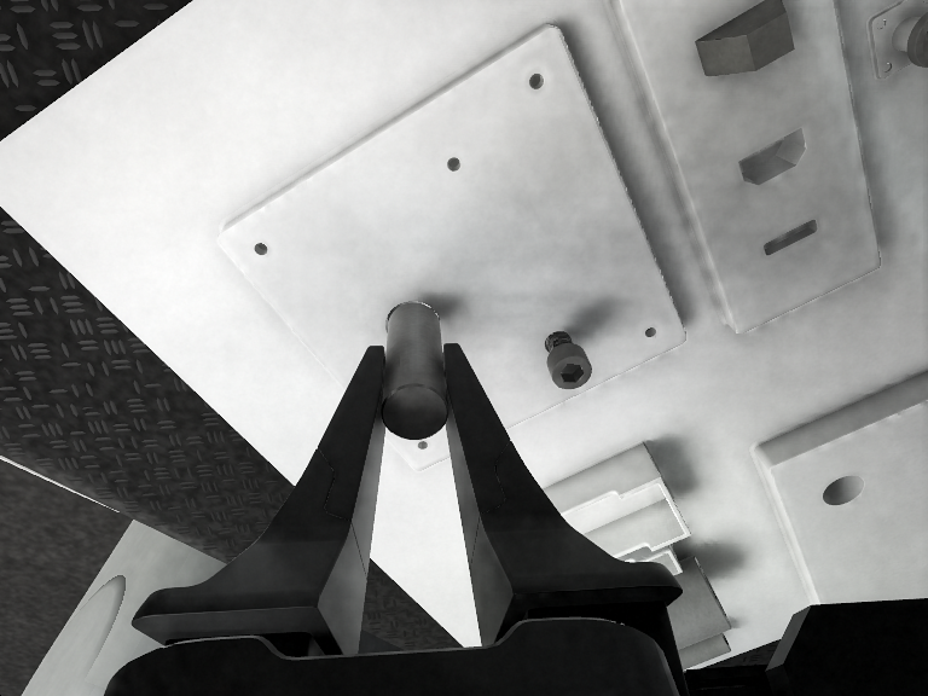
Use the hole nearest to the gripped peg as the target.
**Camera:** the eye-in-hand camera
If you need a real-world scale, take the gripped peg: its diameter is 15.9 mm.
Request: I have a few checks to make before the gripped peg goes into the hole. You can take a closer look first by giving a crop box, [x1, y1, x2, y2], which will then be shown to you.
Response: [280, 240, 550, 510]
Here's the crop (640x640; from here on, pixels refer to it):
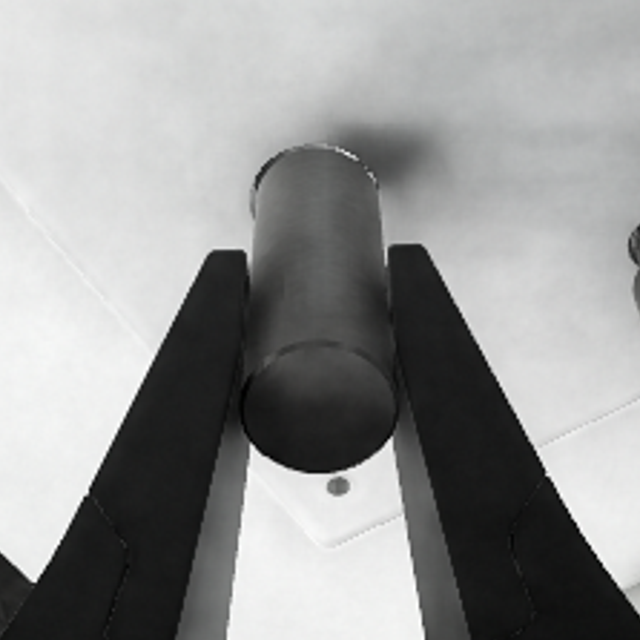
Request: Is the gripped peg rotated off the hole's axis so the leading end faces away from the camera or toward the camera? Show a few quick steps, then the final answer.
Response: Leading end at [317, 202]
30 mm back along its center line: [318, 316]
If it were straight, that would be at [322, 335]
The difference has a component of 18.8 px toward the camera
At about 7.35 px/mm, that's 18.8 / 7.35 = 2.6 mm
Its tail end leans asin(2.6 / 30) = 5° that way, so its leading end points away from the camera
So: Away
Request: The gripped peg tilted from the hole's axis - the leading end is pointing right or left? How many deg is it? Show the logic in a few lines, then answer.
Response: Leading end at [317, 202]
30 mm back along its center line: [318, 316]
If it were straight, that would be at [322, 335]
The difference has a component of 2.9 px left
At about 8.96 px/mm, that's 2.9 / 8.96 = 0.3 mm
Its tail end leans asin(0.3 / 30) = 1° that way, so its leading end points right
So: Right, 1°
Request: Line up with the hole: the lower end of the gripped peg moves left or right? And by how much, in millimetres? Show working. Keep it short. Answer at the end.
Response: Leading end at [317, 202], hole at [314, 201]
Gap along the axis ≈ 6.6 mm
Pushed straight in, it lands at [316, 178]
Its miss has a component of 2.9 px right
Scale that way ≈ 7.44 px/mm
Offset = 2.9 / 7.44 = 0.4 mm
So: Left, 0.4 mm
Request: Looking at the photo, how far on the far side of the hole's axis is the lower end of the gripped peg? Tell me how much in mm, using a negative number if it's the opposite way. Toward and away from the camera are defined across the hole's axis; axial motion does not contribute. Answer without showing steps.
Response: -3.6
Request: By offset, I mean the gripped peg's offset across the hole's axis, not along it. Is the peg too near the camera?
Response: Yes
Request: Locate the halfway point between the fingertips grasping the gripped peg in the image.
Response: [305, 274]
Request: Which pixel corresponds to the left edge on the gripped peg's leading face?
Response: [256, 204]
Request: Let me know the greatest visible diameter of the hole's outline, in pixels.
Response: 127 px
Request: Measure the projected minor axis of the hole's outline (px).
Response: 109 px
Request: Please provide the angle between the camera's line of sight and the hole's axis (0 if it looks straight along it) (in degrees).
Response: 30°
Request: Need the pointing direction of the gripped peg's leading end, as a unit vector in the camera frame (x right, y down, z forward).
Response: [-0.08, -0.45, 0.89]
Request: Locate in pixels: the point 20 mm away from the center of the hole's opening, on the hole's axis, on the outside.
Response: [317, 281]
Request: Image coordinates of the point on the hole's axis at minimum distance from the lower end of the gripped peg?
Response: [315, 226]
